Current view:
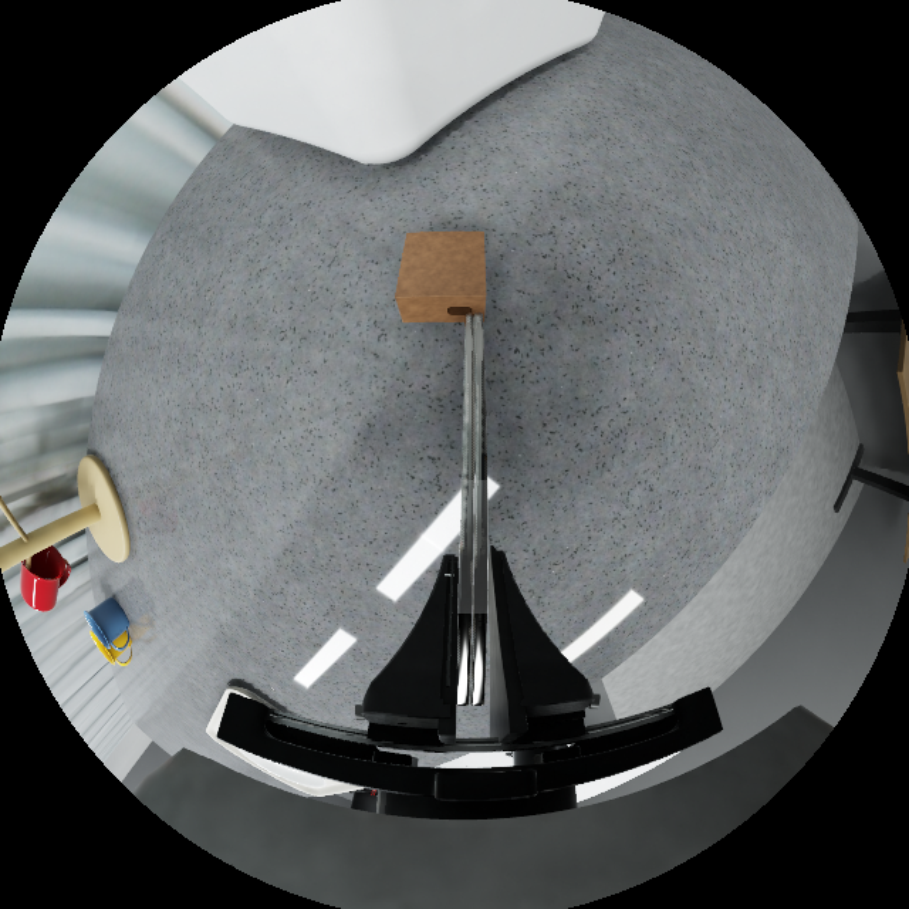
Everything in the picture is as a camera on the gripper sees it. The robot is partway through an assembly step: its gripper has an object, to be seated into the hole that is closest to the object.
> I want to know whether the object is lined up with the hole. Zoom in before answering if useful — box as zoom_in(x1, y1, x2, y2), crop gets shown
zoom_in(430, 250, 580, 400)
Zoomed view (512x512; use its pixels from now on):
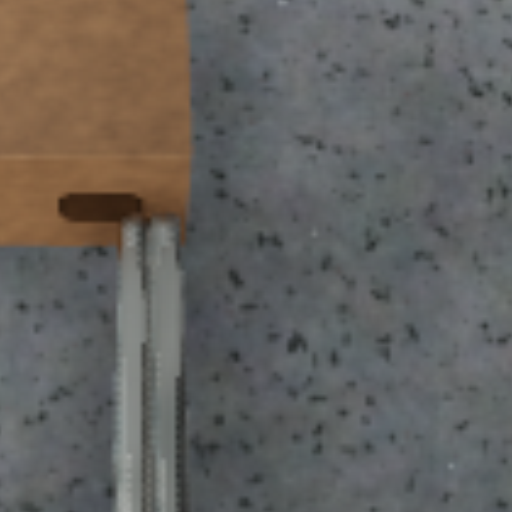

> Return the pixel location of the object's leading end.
(149, 216)

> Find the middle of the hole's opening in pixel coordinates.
(101, 207)

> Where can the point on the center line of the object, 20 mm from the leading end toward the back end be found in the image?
(150, 345)

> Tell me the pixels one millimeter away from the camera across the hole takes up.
4.3

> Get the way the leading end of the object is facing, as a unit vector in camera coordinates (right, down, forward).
[0.01, -1.00, 0.08]

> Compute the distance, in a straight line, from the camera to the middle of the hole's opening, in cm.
15.8 cm

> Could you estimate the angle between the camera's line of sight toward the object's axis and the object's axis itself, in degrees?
60.6

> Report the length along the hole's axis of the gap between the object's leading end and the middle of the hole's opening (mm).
2

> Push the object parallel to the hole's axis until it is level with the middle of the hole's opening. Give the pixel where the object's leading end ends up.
(149, 207)

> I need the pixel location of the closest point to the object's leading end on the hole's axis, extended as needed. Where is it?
(100, 216)

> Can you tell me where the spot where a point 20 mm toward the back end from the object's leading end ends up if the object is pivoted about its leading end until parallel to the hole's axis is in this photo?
(149, 335)

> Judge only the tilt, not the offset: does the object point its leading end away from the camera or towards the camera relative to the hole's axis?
towards

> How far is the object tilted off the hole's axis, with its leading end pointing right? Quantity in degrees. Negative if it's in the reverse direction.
-0.9

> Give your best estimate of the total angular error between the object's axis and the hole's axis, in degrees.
8.7
